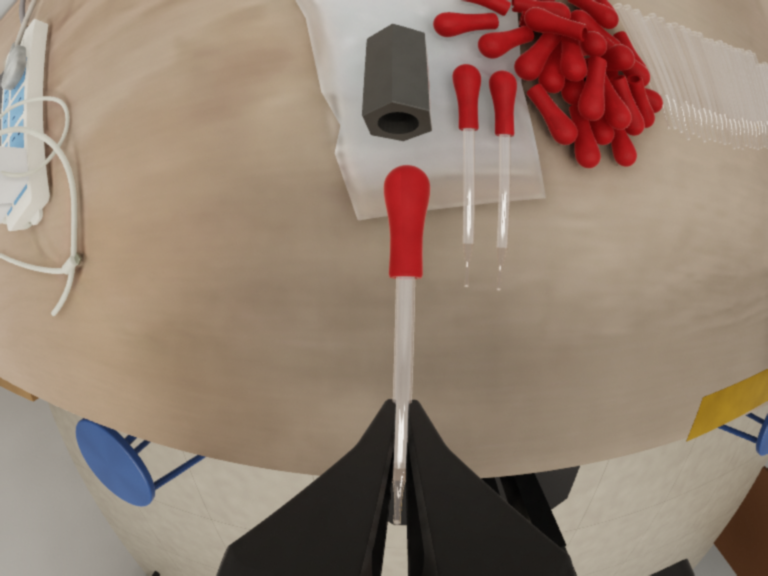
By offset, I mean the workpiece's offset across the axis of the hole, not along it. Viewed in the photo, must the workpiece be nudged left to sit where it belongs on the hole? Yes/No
Yes
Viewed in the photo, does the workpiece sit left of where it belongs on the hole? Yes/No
No
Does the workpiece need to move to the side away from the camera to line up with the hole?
Yes
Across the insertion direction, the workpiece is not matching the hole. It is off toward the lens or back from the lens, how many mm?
Toward the lens, 9.5 mm.
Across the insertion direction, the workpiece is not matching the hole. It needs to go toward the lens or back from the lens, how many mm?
Back from the lens, 9.5 mm.
